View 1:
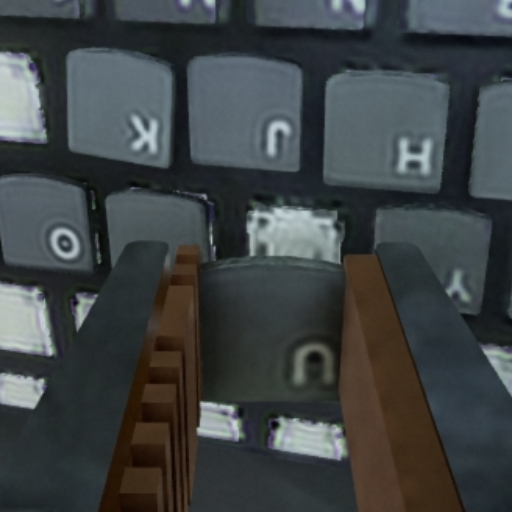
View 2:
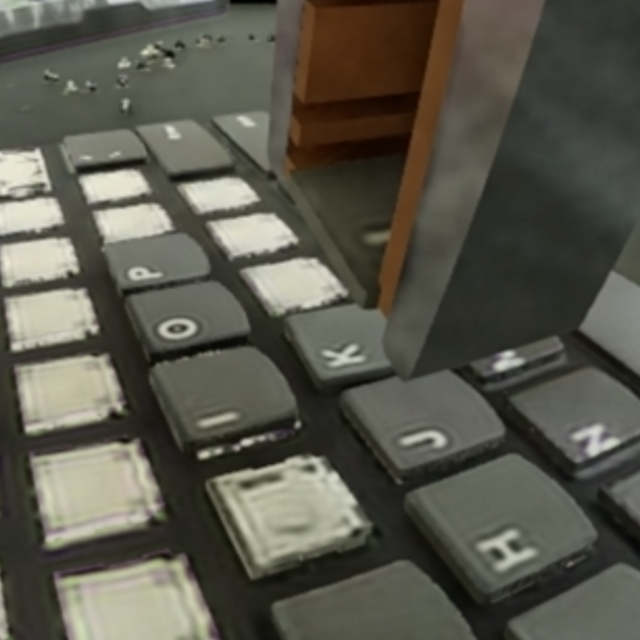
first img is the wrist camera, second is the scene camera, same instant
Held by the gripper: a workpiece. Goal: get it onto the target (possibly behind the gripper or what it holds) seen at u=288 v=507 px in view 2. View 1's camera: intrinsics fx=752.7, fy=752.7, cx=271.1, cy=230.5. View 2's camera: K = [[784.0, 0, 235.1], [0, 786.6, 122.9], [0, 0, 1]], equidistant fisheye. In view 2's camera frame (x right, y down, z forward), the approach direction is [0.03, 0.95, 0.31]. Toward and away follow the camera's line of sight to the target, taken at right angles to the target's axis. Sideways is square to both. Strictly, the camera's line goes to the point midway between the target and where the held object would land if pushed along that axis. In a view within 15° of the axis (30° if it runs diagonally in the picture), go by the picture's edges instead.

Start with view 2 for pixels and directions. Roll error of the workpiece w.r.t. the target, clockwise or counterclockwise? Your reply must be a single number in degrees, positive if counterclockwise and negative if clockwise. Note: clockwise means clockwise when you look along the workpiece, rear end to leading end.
-1

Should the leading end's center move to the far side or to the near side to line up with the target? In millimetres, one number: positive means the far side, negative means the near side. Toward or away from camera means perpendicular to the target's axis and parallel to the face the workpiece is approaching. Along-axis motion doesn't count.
1

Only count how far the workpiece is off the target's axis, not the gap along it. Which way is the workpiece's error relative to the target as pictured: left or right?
Right

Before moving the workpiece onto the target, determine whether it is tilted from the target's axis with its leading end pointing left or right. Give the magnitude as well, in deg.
left, 6°

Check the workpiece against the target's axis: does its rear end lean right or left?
right

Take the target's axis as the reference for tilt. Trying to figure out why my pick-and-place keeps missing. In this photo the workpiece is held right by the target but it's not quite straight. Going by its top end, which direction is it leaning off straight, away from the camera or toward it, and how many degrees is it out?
Toward the camera, 13°

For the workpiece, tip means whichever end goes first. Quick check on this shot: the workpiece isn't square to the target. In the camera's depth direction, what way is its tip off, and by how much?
Away from the camera, 13°

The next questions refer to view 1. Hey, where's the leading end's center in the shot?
[271, 326]

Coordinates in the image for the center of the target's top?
[294, 253]

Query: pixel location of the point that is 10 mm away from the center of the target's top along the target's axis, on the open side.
[277, 285]

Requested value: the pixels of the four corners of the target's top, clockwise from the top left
[246, 205], [344, 214], [340, 300], [247, 289]

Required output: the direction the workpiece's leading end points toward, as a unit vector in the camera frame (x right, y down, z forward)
[-0.02, -0.41, 0.91]

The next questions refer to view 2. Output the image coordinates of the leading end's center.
[406, 225]

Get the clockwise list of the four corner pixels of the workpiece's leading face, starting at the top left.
[284, 185], [440, 158], [534, 267], [361, 312]

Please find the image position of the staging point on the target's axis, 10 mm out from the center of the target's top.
[289, 435]

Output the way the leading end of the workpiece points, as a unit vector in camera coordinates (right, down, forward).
[-0.05, 0.84, 0.54]

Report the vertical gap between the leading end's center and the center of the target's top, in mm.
33 mm

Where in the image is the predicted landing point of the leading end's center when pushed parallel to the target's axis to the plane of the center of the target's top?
[379, 514]

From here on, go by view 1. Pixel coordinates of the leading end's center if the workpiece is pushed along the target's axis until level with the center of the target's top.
[329, 204]
